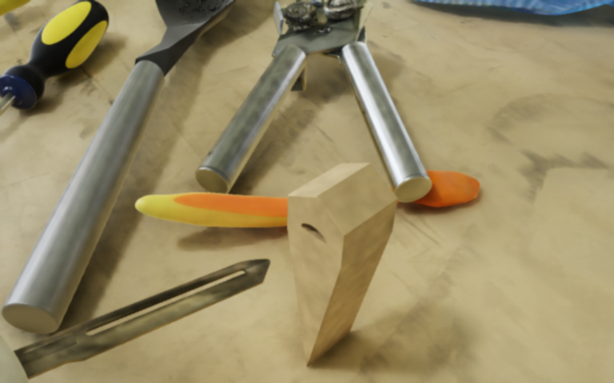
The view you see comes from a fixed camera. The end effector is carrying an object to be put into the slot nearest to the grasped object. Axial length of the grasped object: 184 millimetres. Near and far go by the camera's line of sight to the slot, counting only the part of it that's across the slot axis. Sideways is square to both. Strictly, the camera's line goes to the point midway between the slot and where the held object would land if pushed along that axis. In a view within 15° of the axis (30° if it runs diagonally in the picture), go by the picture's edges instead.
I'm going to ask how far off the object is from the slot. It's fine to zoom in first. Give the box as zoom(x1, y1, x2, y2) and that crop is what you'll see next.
zoom(190, 160, 380, 350)
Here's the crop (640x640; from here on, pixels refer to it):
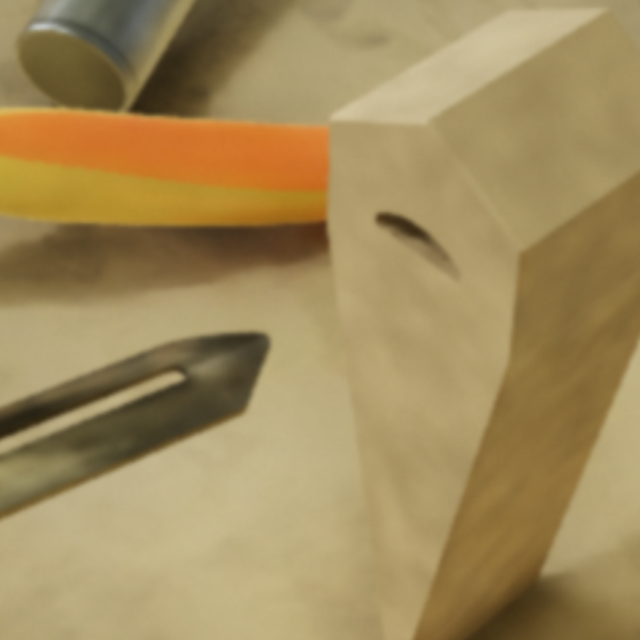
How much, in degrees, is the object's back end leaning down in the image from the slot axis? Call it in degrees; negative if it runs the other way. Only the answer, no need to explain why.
-8
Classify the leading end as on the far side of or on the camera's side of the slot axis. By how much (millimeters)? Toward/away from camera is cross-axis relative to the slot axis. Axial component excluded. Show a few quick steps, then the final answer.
Leading end at (267, 338), slot at (417, 239)
Gap along the axis ≈ 17.5 mm
Pushed straight in, it lands at (416, 241)
Its miss has a component of 2.2 px away from the camera
Scale that way ≈ 6.04 px/mm
Offset = 2.2 / 6.04 = 0.4 mm
Answer: far side, 0.4 mm
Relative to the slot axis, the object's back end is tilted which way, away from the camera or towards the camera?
towards
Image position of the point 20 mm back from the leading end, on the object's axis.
(76, 423)
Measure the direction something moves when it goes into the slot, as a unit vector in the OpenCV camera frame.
[0.71, -0.43, 0.55]
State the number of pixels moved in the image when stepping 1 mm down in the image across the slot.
11.4
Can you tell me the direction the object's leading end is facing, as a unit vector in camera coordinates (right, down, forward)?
[0.69, -0.25, 0.67]
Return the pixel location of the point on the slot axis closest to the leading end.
(269, 337)
